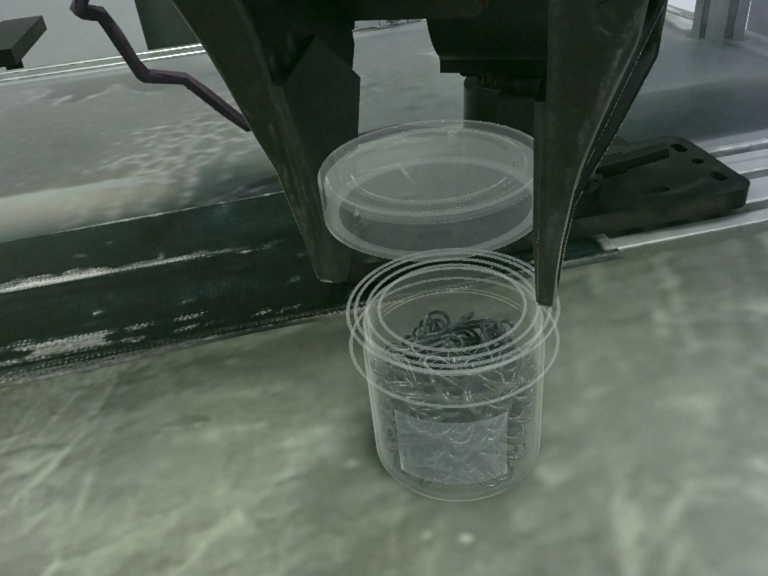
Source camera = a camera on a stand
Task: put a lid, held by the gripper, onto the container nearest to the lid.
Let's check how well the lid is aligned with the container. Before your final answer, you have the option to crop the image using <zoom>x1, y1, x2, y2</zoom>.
<zoom>250, 40, 610, 400</zoom>
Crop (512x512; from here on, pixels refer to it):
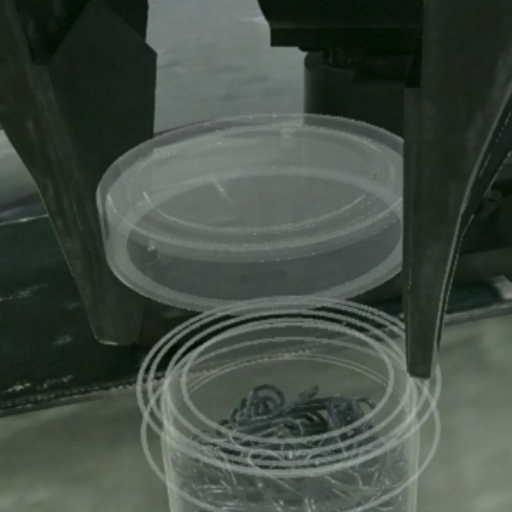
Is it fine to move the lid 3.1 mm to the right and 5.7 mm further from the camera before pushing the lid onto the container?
Not yet. That move goes the wrong way. Shift the lid 3.1 mm to the right and 5.7 mm nearer to the camera. Then slide it straight on.
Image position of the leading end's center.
(262, 232)
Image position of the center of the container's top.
(285, 372)
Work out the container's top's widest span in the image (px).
248 px
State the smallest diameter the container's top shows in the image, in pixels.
142 px
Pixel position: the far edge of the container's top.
(281, 307)
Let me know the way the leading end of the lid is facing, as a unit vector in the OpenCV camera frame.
[0.10, 0.82, 0.56]
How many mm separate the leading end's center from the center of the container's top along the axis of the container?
27.9 mm
